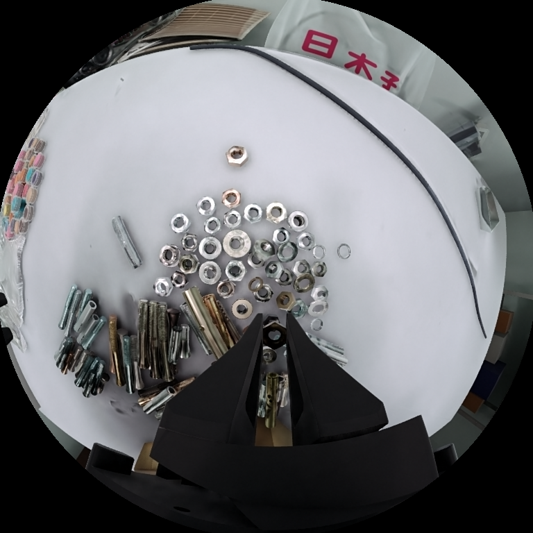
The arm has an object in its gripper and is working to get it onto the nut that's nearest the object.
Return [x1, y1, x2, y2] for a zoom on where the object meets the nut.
[210, 280, 310, 380]
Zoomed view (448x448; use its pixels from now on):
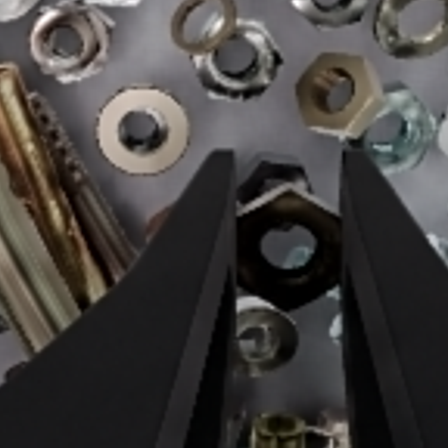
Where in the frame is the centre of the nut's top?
(276, 197)
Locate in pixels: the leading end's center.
(287, 241)
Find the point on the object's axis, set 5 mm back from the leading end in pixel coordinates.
(288, 249)
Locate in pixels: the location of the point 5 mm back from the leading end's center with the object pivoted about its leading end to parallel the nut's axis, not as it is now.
(293, 256)
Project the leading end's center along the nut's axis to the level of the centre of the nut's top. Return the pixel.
(260, 170)
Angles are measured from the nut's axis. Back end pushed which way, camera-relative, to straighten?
Away from the camera.
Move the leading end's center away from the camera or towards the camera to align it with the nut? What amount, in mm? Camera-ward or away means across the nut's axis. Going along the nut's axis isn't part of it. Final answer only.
5.9 mm away
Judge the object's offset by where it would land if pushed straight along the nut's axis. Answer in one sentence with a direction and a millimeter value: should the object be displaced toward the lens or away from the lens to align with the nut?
It should be displaced 5.9 mm away from the lens.
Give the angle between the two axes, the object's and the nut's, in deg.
15
